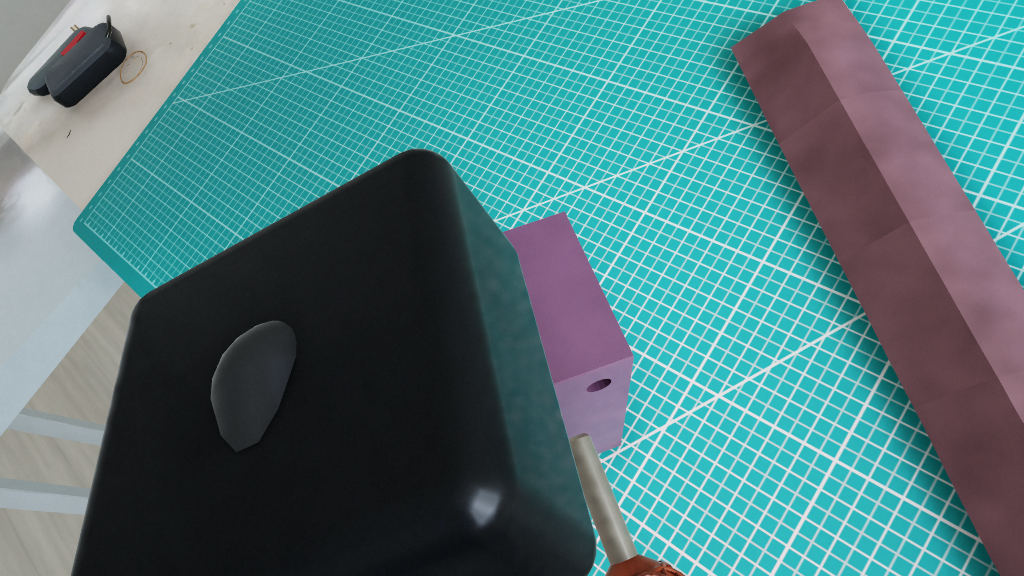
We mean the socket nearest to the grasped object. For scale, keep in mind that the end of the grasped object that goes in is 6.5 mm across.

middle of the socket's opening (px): (599,385)
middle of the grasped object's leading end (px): (575,436)
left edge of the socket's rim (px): (586,390)
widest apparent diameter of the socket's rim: 27 px
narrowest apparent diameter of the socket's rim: 9 px
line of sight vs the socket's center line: 70.2°
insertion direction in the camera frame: [-0.32, -0.80, 0.50]
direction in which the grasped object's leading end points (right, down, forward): [-0.35, -0.89, 0.30]
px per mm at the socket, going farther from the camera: 1.3
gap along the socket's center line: 0.016 m
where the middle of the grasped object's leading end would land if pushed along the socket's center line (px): (551,377)
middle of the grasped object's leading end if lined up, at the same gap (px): (622,439)

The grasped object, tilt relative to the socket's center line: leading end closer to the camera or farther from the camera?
closer

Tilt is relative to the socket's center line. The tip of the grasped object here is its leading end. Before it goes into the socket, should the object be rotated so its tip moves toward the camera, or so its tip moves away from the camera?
It should be rotated so its tip moves away from the camera.

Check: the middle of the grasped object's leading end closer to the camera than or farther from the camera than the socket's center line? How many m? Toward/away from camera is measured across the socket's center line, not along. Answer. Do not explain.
closer, 0.018 m

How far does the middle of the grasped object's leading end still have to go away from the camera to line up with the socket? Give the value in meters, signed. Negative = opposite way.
0.018

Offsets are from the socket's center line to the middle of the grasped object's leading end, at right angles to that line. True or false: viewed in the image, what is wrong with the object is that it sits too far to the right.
False

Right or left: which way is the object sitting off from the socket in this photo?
left
